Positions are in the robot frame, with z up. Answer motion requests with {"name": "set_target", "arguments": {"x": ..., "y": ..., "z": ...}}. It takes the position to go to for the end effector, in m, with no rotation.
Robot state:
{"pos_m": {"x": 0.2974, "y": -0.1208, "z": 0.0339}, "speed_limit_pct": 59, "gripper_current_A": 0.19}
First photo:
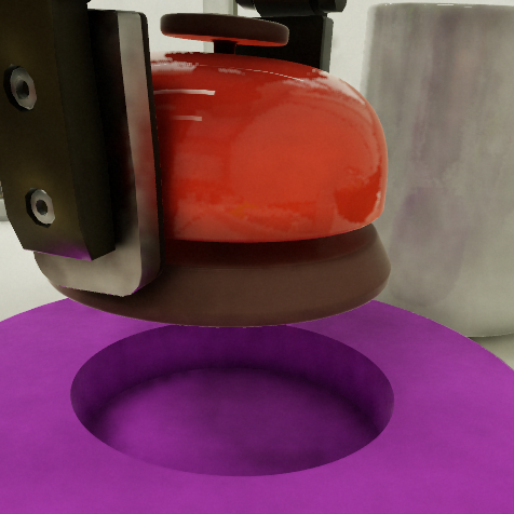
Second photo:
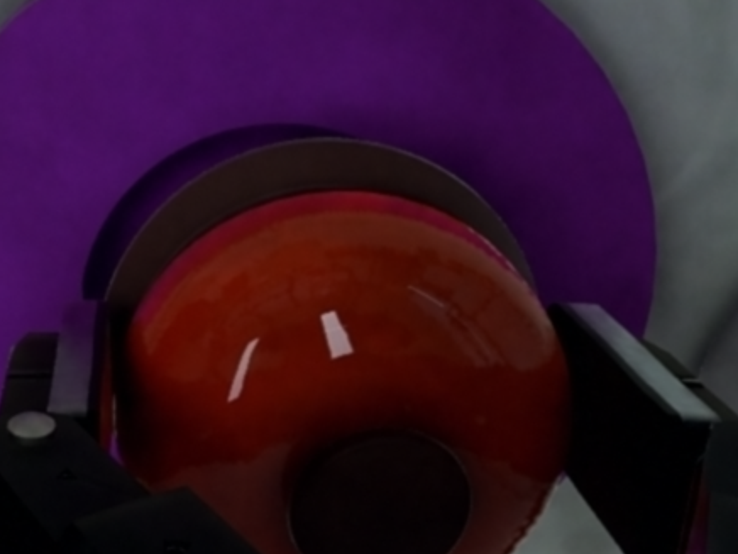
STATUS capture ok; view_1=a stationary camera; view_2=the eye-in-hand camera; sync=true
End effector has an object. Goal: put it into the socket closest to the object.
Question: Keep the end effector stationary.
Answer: {"name": "set_target", "arguments": {"x": 0.2974, "y": -0.1208, "z": 0.0339}}

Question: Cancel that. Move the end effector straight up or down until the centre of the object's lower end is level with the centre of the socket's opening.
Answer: {"name": "set_target", "arguments": {"x": 0.2974, "y": -0.1208, "z": 0.0088}}
